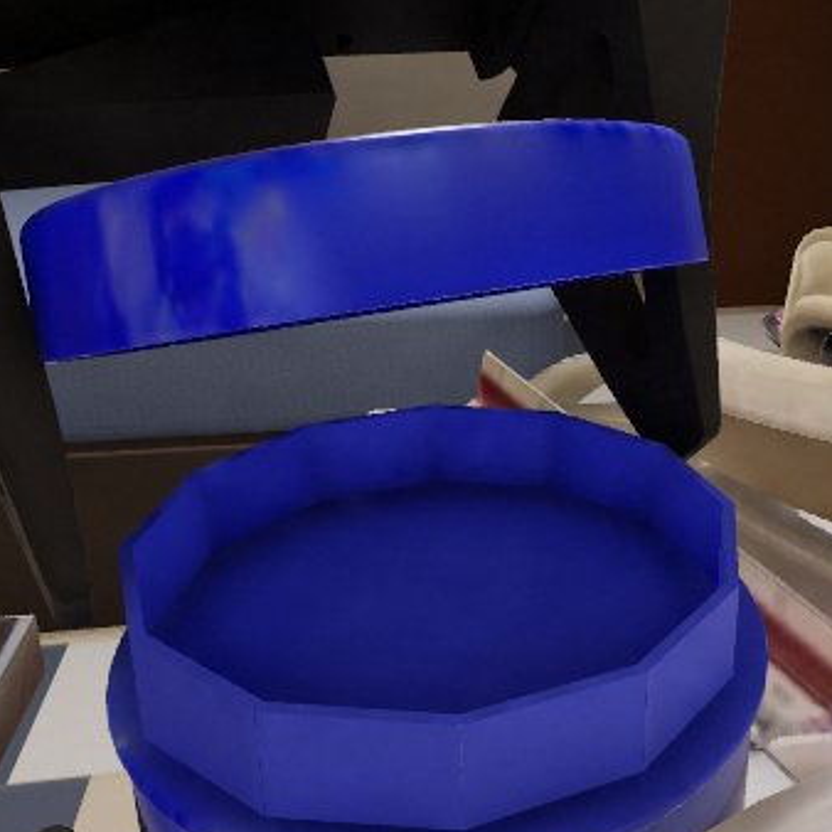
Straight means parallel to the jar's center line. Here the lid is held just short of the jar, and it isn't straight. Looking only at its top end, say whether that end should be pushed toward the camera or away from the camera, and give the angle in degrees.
Toward the camera, 19°
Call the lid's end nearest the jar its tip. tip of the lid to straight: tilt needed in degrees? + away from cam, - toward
+19°
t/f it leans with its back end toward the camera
false
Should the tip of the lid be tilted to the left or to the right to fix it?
The tip should be tilted to the left.
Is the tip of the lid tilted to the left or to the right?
The tip is tilted to the right.
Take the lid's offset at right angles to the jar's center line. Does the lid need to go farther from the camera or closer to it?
Closer to the camera, by 13.3 mm.
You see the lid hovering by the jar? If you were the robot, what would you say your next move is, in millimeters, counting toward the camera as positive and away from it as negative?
+13.3 mm
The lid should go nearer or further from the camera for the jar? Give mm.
Nearer, 13.3 mm.
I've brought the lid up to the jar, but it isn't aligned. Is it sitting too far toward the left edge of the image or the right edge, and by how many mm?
The left edge, 4.4 mm
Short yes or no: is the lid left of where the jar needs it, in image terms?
Yes
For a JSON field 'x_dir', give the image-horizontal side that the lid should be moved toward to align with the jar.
right
